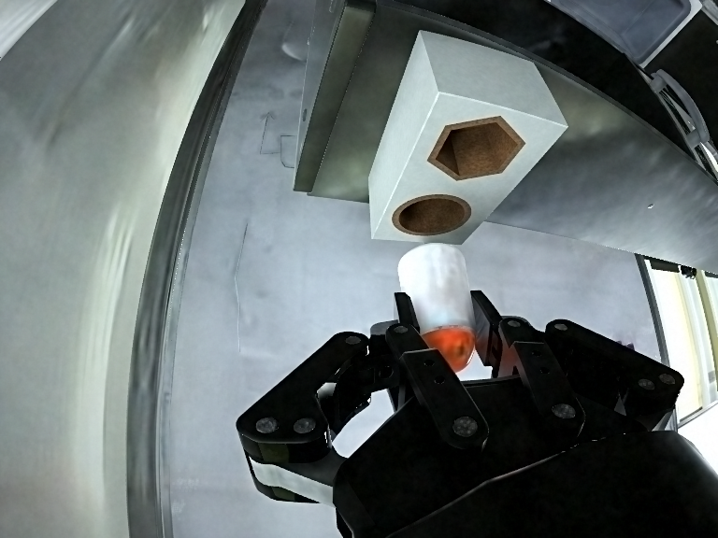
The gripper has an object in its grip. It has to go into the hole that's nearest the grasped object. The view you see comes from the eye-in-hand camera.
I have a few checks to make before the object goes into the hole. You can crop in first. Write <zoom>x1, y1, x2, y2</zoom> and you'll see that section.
<zoom>320, 120, 570, 370</zoom>
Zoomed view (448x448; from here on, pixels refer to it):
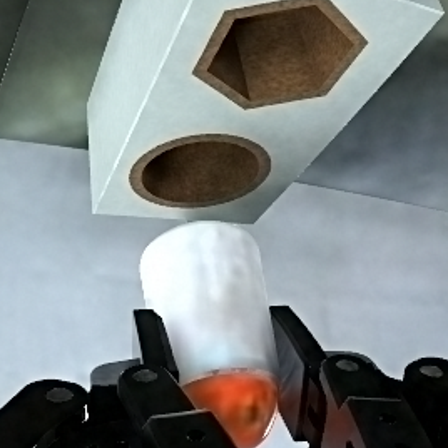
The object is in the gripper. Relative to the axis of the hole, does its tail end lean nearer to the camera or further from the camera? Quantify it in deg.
15° nearer
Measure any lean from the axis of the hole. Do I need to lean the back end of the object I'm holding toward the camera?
No.
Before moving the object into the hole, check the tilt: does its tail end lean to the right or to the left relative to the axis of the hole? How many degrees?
3° right
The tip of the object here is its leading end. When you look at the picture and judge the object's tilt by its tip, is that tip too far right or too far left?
The tip is too far left.
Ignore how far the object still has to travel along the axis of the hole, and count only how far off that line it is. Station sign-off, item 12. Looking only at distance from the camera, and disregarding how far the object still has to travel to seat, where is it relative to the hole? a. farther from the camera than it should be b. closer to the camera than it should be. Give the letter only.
a
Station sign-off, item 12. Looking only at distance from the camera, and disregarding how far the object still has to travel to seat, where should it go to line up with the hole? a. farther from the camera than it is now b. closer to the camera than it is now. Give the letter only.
b
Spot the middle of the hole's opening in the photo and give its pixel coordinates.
(200, 174)
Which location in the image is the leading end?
(198, 256)
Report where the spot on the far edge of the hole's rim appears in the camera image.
(203, 202)
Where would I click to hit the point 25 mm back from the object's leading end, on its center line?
(210, 329)
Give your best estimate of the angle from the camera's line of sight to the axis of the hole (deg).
60
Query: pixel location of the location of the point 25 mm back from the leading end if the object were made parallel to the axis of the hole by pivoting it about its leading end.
(207, 339)
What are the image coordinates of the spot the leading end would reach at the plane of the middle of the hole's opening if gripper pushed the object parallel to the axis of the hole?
(189, 182)
